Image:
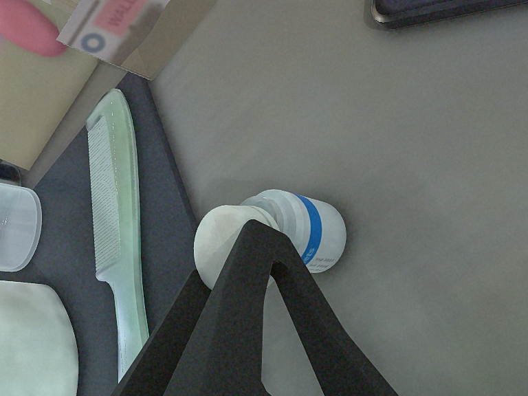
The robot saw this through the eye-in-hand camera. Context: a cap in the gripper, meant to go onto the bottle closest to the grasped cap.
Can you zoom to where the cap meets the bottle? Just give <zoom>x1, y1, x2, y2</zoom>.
<zoom>170, 170, 360, 360</zoom>
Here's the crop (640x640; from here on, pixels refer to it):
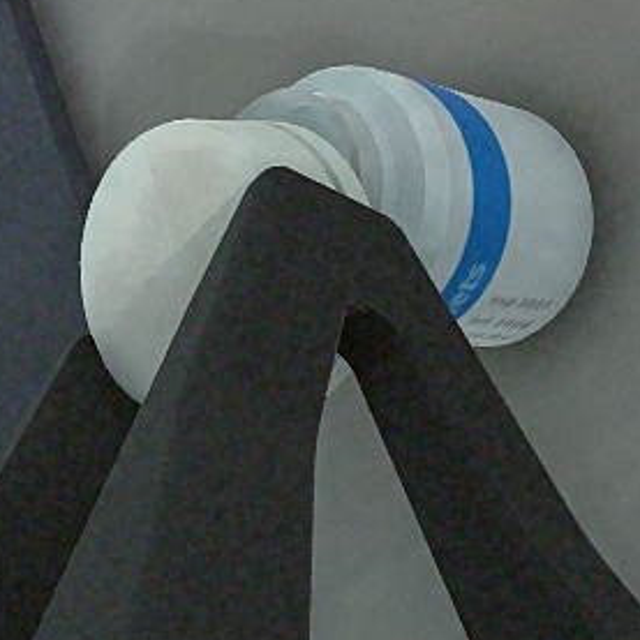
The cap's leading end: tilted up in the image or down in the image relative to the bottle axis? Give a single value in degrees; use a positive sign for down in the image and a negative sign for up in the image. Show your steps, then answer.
Leading end at (267, 266)
10 mm back along its center line: (192, 268)
If it were straight, that would be at (193, 257)
The difference has a component of 11.4 px down in the image
At about 11.17 px/mm, that's 11.4 / 11.17 = 1.0 mm
Its rear end leans asin(1.0 / 10) = 6° that way, so its leading end points up in the image
=> -6
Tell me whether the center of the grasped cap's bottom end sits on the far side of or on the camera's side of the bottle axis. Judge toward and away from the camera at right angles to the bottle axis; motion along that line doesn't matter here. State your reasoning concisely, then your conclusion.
Leading end at (267, 266), bottle at (280, 188)
Gap along the axis ≈ 9.2 mm
Pushed straight on, it lands at (329, 273)
Its miss has a component of 61.4 px towards the camera
Scale that way ≈ 7.46 px/mm
Offset = 61.4 / 7.46 = 8.2 mm
=> Camera's side
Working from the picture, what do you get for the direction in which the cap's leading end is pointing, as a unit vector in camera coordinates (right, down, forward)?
[0.65, 0.06, 0.76]
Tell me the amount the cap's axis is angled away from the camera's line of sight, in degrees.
42°
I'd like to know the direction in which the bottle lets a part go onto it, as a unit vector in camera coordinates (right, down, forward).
[0.65, 0.16, 0.75]
